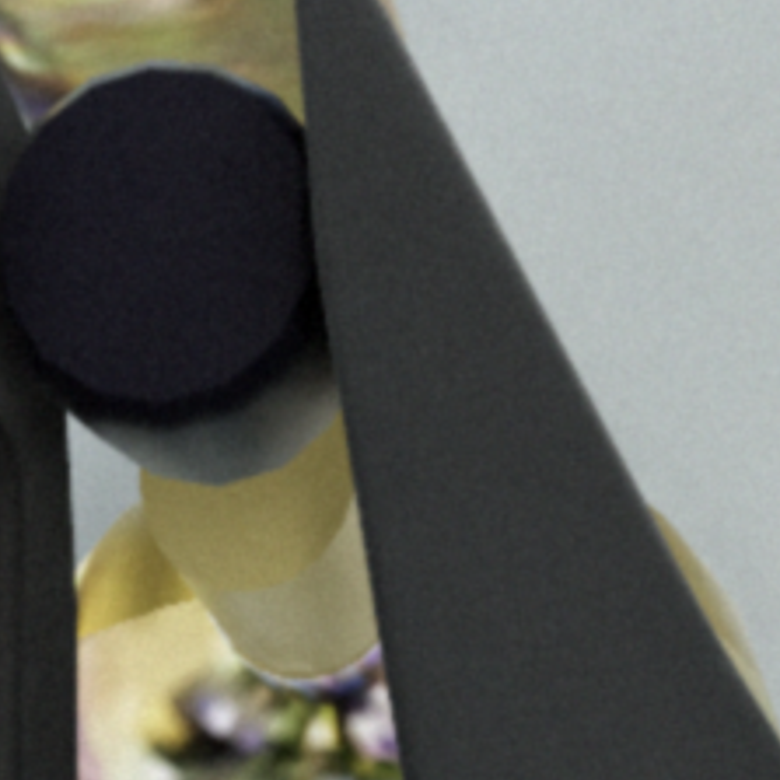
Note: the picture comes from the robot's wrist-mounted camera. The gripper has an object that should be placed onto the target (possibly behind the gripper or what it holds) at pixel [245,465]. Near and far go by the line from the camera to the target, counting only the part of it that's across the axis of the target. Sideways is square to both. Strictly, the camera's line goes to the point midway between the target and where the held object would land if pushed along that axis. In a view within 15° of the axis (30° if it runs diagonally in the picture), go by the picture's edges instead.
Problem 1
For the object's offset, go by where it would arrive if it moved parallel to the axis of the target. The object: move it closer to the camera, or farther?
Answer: Closer
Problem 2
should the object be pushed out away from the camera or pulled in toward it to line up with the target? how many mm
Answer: pulled in toward the camera, 1.9 mm
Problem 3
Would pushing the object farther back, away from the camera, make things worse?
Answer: Yes
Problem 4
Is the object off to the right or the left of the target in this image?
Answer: The right
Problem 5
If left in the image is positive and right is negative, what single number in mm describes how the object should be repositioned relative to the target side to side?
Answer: +2.4 mm
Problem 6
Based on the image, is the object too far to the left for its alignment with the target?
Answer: No
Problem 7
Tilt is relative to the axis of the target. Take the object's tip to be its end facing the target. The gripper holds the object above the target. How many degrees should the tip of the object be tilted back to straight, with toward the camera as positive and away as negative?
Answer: +16°
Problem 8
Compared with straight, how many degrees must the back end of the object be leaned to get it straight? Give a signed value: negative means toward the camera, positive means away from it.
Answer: +16°
